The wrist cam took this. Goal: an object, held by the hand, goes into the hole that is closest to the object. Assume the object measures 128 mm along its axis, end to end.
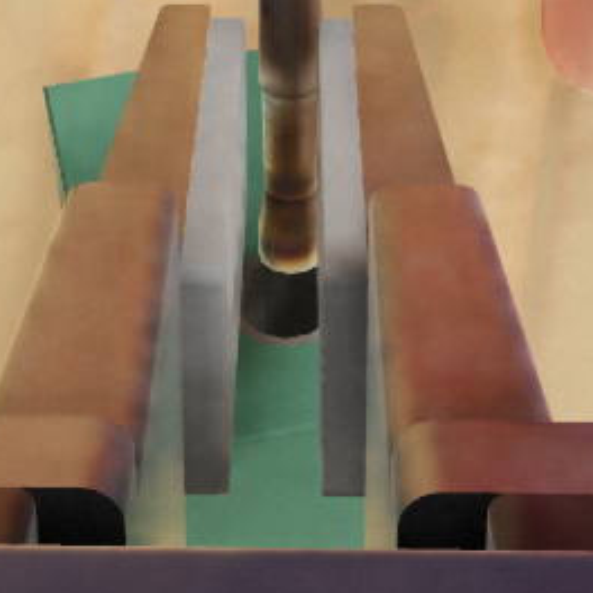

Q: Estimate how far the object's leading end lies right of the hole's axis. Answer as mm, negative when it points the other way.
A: 0.5
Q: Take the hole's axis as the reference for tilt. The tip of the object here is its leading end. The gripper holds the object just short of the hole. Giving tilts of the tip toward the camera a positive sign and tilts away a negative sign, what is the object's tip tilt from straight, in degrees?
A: +13°
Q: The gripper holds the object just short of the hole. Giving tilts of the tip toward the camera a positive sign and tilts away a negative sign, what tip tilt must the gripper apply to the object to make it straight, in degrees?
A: -13°
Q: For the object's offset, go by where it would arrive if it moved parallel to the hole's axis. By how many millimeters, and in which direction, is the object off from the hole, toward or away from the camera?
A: 2.0 mm away from the camera
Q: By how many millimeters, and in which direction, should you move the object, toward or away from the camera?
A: 2.0 mm toward the camera
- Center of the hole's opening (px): (286, 297)
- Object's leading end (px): (290, 253)
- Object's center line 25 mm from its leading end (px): (291, 23)
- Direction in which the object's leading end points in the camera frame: [0.02, 0.85, 0.52]
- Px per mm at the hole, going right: 10.7
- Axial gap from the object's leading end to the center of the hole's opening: 4.0 mm
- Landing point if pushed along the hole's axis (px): (291, 280)
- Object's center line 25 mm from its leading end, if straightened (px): (286, 64)
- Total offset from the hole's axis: 2.1 mm
